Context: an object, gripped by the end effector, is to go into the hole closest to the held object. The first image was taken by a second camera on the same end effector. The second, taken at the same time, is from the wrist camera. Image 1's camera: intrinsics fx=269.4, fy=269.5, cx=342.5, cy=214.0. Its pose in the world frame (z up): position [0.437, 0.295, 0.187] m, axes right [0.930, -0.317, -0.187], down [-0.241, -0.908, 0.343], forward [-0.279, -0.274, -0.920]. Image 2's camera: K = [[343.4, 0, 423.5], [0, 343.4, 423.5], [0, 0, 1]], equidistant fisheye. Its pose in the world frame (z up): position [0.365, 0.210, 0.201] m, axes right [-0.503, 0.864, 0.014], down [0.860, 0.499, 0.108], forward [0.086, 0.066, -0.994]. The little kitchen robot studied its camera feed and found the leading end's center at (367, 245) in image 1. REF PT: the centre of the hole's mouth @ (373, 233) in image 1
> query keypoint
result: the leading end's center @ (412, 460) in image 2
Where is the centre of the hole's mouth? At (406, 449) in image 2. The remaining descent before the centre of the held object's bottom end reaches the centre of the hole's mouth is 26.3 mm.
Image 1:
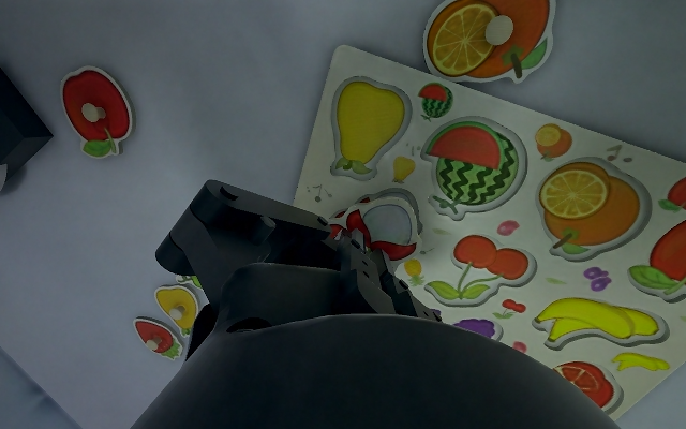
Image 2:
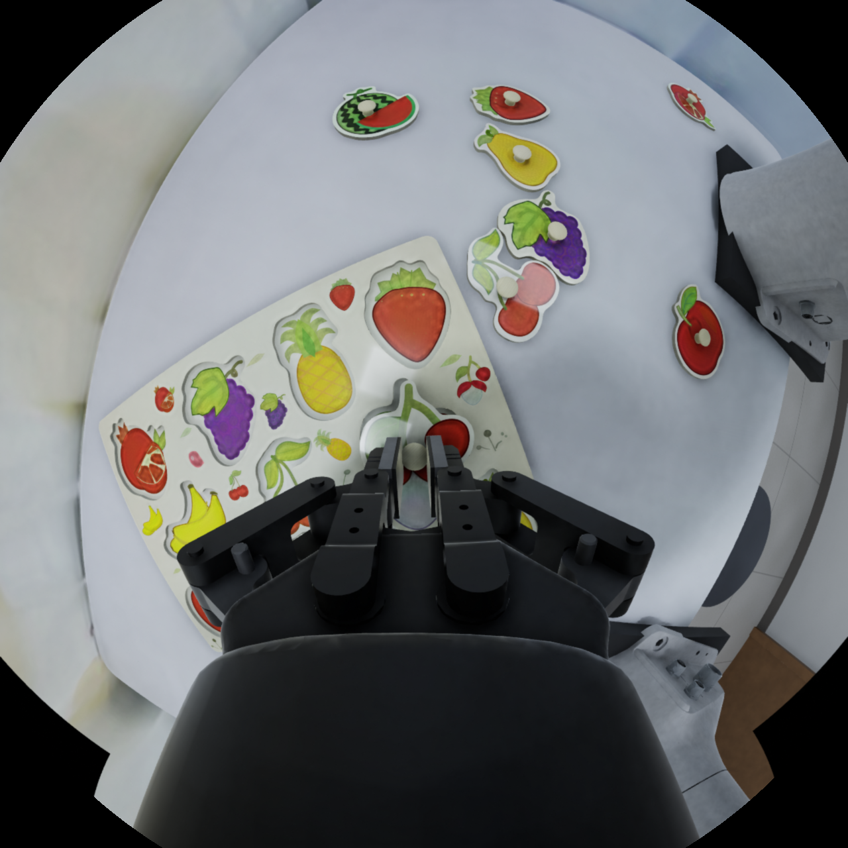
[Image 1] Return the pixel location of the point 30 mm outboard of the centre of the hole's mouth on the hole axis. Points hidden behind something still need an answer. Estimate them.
(370, 252)
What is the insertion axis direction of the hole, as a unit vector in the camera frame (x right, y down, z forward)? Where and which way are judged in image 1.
[0.19, -0.34, 0.92]
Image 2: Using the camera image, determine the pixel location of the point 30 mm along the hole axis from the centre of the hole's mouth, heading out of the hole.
(404, 460)
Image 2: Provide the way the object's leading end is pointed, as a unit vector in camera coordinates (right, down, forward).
[-0.01, -0.02, 1.00]
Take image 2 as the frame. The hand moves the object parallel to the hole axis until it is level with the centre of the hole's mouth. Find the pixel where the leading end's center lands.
(413, 450)
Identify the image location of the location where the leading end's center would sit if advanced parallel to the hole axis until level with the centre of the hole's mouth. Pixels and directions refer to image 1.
(370, 228)
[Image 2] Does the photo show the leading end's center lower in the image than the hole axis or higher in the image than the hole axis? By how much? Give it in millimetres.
lower, 1 mm
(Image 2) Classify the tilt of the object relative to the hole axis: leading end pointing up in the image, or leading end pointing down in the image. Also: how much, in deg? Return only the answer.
down, 5°
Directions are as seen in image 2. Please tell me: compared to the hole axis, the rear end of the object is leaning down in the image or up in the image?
up
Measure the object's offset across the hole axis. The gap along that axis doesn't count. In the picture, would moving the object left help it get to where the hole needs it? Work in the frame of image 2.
Yes
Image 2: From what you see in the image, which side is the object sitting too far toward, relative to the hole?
The right
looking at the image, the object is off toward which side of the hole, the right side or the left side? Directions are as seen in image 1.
the left side
